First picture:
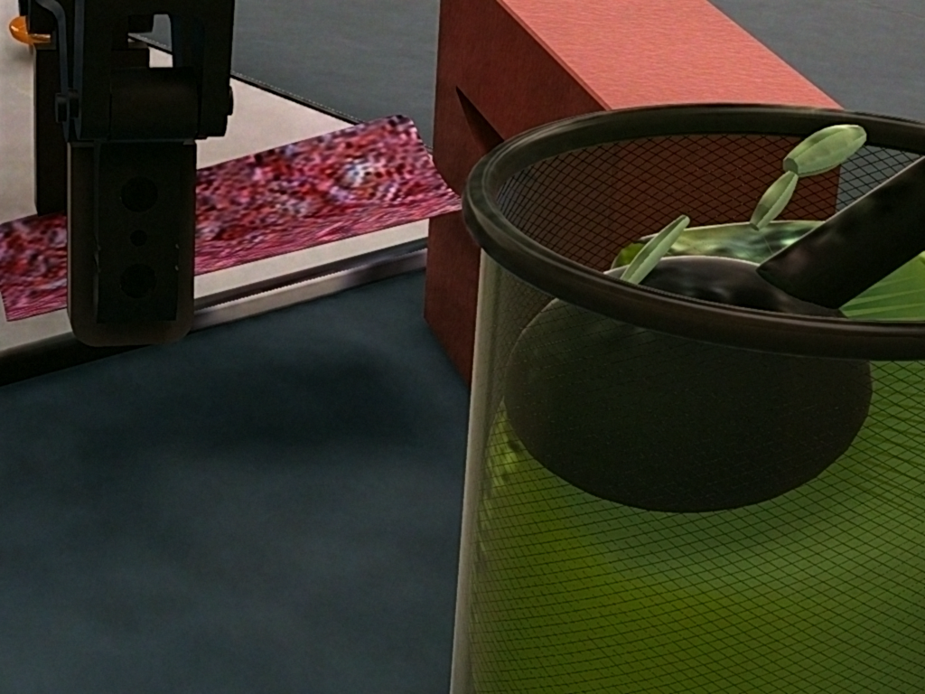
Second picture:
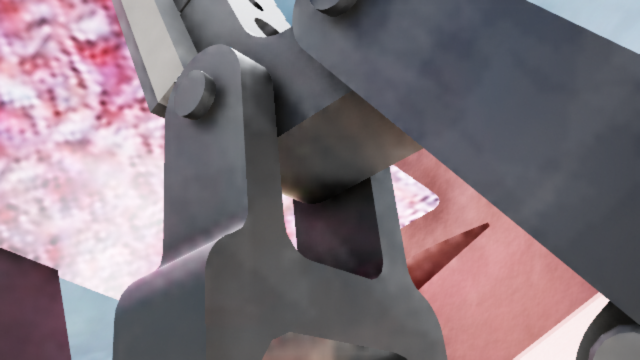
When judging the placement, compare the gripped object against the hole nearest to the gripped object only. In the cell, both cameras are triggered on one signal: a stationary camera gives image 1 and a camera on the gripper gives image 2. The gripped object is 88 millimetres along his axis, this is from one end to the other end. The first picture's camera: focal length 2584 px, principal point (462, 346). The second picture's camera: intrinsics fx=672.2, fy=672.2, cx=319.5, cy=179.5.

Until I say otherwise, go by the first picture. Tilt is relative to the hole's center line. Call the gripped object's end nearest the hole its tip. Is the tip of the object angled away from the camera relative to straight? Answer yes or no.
no

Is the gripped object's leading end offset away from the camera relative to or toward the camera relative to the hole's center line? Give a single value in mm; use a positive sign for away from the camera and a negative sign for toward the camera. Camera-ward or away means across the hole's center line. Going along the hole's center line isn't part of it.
1.0

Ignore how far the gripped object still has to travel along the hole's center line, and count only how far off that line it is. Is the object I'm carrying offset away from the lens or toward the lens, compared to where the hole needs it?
It's offset away from the lens.

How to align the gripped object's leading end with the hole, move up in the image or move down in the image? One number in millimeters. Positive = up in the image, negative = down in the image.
3.5

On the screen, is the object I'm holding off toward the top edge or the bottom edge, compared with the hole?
bottom

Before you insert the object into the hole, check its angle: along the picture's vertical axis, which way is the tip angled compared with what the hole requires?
Up

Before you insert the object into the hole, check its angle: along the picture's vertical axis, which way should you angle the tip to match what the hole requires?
Down

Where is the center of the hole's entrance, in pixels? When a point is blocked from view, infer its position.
(493, 150)

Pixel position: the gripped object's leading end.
(443, 170)

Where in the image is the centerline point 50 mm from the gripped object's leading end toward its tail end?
(193, 235)

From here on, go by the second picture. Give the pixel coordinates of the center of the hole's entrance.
(386, 295)

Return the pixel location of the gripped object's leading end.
(351, 275)

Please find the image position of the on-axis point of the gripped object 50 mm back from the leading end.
(158, 174)

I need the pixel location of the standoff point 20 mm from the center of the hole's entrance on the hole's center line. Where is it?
(328, 278)

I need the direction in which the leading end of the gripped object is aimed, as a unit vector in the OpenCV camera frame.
[0.73, 0.44, 0.52]

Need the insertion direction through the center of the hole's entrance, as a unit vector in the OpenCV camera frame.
[0.67, 0.29, 0.68]

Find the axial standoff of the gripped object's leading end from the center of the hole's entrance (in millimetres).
9.9 mm

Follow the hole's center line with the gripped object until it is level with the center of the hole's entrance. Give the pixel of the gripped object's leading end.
(379, 284)

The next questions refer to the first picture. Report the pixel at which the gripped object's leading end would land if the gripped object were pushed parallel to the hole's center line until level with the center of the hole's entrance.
(492, 168)
